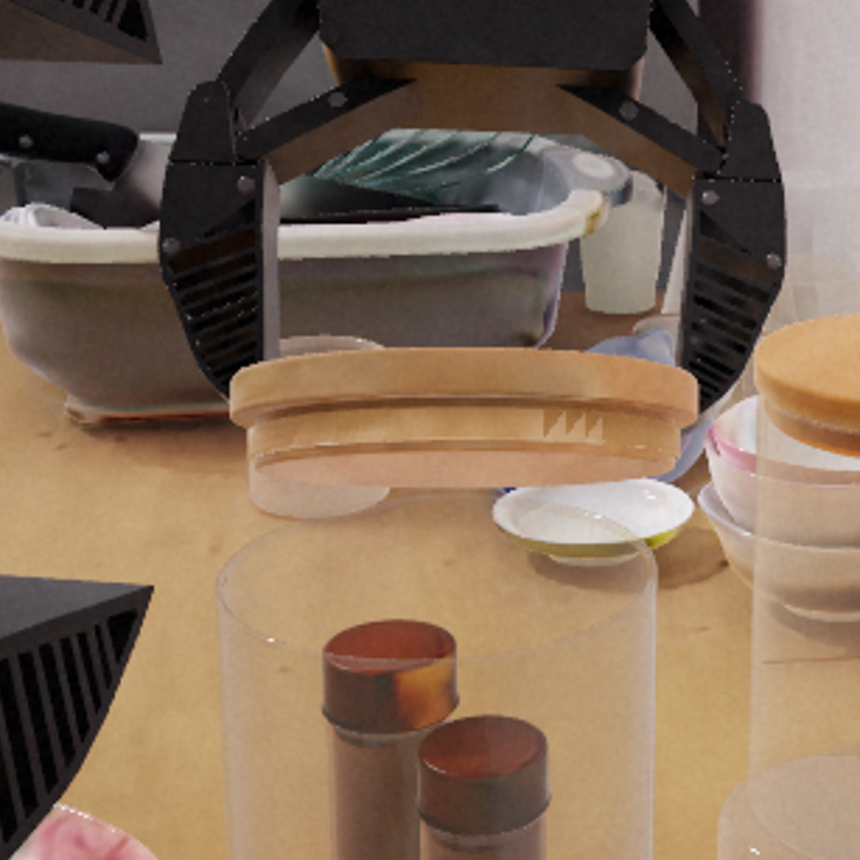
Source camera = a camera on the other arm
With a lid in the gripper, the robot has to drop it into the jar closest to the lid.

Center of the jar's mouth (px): [441, 569]
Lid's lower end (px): [468, 471]
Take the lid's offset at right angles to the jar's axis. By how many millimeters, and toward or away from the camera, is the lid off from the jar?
10 mm toward the camera.
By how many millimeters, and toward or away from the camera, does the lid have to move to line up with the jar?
10 mm away from the camera.
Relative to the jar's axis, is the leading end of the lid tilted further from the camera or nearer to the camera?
Nearer
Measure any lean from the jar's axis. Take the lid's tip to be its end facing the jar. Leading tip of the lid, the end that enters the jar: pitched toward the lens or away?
Toward the lens
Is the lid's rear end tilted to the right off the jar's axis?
Yes
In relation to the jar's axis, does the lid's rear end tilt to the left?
No
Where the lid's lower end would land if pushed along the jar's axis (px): [470, 585]
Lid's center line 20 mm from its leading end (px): [470, 382]
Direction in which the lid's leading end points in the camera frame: [0.02, 0.98, -0.18]
